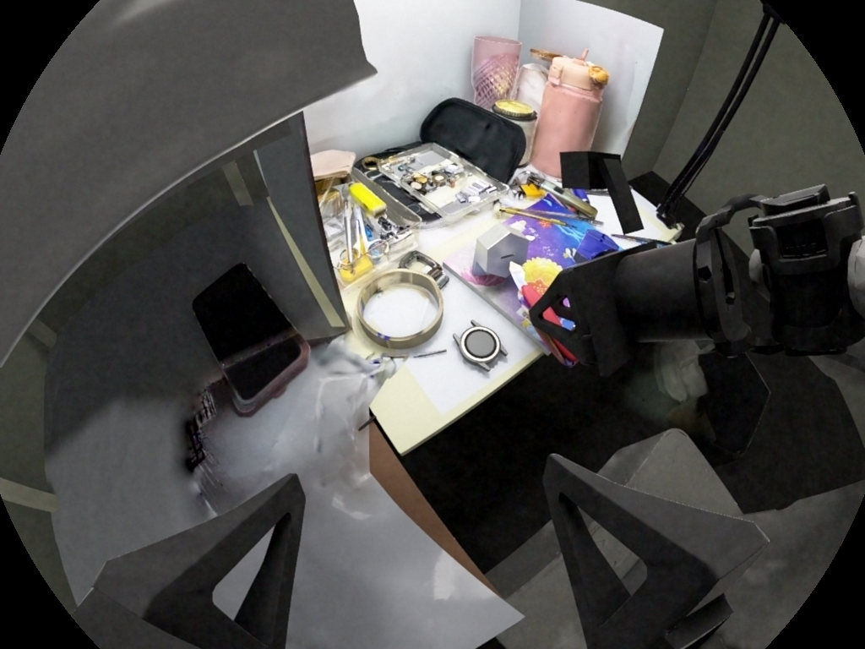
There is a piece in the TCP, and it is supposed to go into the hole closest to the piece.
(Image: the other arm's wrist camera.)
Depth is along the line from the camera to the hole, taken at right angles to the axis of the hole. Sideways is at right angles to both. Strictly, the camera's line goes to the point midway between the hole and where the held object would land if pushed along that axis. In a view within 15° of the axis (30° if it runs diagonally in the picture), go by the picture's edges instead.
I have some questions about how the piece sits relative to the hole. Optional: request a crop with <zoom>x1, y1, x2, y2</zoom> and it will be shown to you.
<zoom>450, 200, 550, 300</zoom>
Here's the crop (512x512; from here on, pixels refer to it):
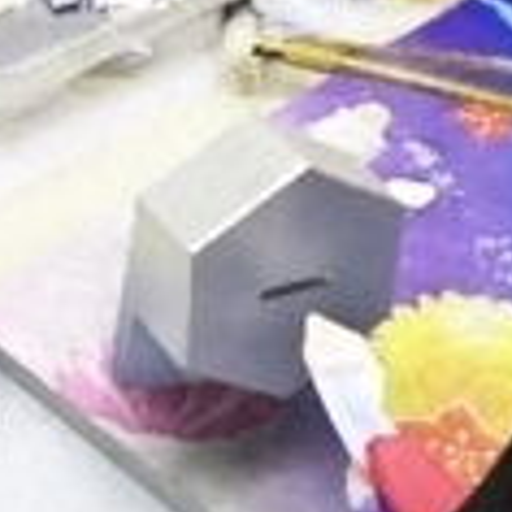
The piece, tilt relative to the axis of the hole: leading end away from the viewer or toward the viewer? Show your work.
If it were straight, the piece would be seen about 46° from end-on
It's seen about 62° from end-on
Its rear end leans 62 - 46 = 16° away from the viewer, so its leading end points toward the viewer
=> toward
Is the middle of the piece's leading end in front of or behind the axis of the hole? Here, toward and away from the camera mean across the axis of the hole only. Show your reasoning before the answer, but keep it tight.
Leading end at [309, 315], hole at [296, 287]
Gap along the axis ≈ 3.1 mm
Pushed straight in, it lands at [301, 306]
Its miss has a component of 18.0 px away from the viewer
Scale that way ≈ 3.66 px/mm
Offset = 18.0 / 3.66 = 4.9 mm
=> behind
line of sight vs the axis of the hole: 45°
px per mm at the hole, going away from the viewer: 3.7
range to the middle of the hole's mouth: 31.7 cm
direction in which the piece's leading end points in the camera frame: [-0.39, -0.82, 0.43]
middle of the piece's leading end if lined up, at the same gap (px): [304, 295]
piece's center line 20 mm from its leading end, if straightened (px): [364, 373]
